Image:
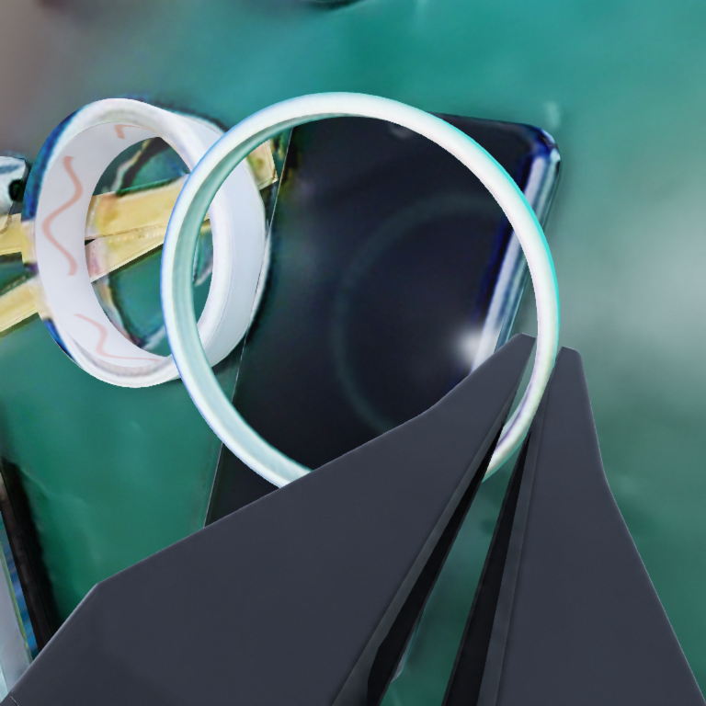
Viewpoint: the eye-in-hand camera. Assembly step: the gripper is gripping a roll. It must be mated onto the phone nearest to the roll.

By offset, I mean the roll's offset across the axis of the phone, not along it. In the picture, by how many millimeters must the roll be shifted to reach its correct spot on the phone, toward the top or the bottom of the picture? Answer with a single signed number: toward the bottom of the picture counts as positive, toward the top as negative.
+18.0 mm
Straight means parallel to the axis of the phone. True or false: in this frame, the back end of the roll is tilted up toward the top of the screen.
False
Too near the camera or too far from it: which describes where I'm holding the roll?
Too near the camera.
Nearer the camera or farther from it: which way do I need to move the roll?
Farther from it.
